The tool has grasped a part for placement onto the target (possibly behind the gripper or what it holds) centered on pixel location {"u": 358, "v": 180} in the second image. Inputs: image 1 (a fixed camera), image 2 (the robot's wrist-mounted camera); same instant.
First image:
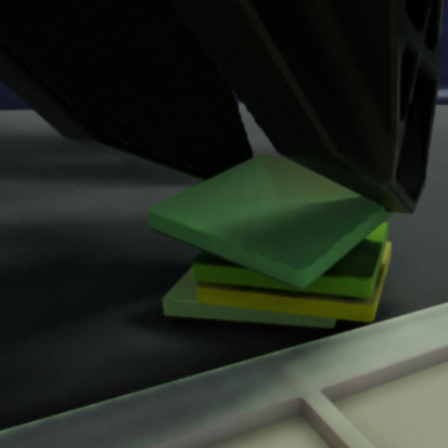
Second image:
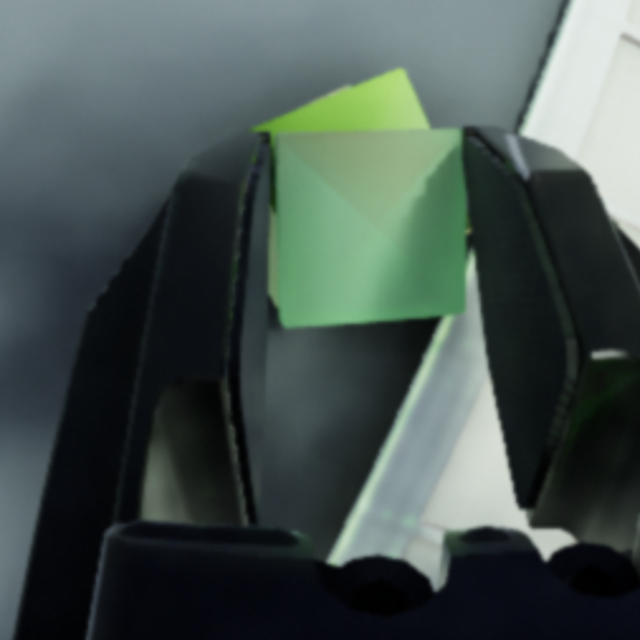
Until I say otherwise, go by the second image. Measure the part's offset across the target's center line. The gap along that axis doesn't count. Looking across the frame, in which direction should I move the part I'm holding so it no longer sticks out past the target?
To the left.
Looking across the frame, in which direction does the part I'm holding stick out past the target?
To the right.
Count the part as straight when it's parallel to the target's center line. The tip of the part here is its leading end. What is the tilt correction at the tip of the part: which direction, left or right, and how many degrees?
Right, 7°
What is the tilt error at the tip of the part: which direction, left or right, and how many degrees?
Left, 7°
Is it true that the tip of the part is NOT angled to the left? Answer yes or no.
no
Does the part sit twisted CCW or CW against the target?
It sits twisted 21° CW.
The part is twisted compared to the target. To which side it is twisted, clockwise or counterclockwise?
Clockwise
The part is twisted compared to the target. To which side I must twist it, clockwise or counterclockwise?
Counterclockwise
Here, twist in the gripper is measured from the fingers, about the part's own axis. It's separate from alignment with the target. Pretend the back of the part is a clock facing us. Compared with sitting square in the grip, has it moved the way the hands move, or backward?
It has moved backward, 2°.
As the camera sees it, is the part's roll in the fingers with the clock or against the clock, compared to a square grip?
against the clock
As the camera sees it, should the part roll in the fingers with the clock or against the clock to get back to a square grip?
with the clock
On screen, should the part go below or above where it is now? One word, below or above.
above
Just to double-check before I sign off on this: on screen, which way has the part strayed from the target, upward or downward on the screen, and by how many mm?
Downward, 7 mm
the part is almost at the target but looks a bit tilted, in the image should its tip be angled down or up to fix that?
its tip should be angled down.
